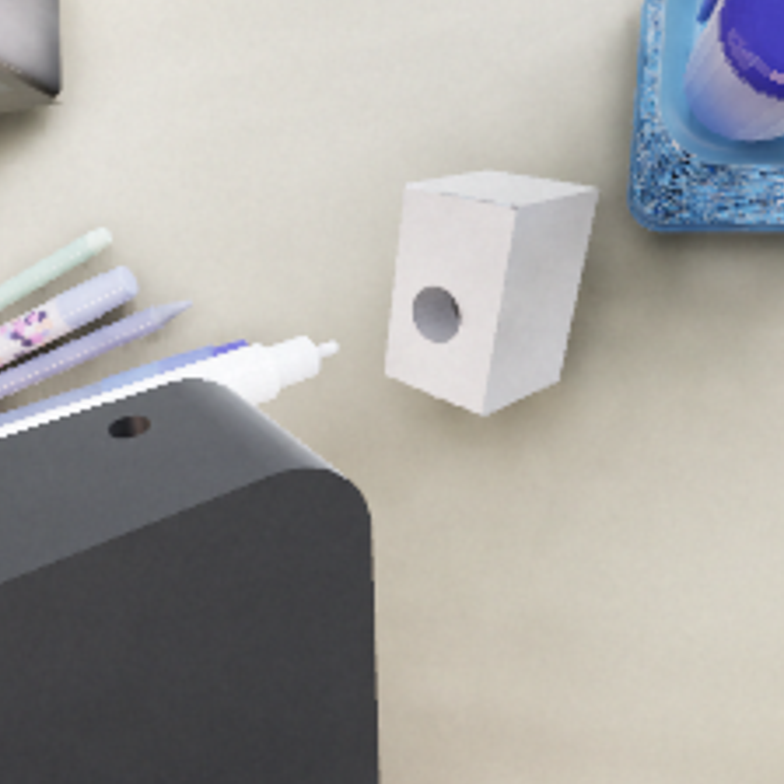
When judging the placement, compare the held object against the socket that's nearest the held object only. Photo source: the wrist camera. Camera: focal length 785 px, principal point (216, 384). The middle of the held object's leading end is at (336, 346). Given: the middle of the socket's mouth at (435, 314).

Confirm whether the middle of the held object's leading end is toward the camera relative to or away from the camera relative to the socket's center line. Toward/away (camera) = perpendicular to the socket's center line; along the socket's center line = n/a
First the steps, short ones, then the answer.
Leading end at (336, 346), socket at (435, 314)
Gap along the axis ≈ 24.8 mm
Pushed straight in, it lands at (411, 322)
Its miss has a component of 25.8 px away from the camera
Scale that way ≈ 3.48 px/mm
Offset = 25.8 / 3.48 = 7.4 mm
Answer: away

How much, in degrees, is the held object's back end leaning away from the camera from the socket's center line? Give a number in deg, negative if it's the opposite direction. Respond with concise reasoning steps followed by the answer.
Leading end at (336, 346)
20 mm back along its center line: (255, 374)
If it were straight, that would be at (267, 369)
The difference has a component of 14.6 px away from the camera
At about 3.04 px/mm, that's 14.6 / 3.04 = 4.8 mm
Its back end leans asin(4.8 / 20) = 14° that way, so its leading end points toward the camera
Answer: +14

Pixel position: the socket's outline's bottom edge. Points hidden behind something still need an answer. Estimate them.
(445, 343)

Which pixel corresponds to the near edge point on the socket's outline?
(459, 307)

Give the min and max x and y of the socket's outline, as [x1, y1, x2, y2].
[411, 285, 461, 343]

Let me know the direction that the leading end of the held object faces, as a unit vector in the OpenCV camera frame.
[0.88, -0.30, 0.35]

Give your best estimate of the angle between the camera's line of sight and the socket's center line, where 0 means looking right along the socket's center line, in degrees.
39

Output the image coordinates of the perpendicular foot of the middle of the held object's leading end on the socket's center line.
(360, 339)
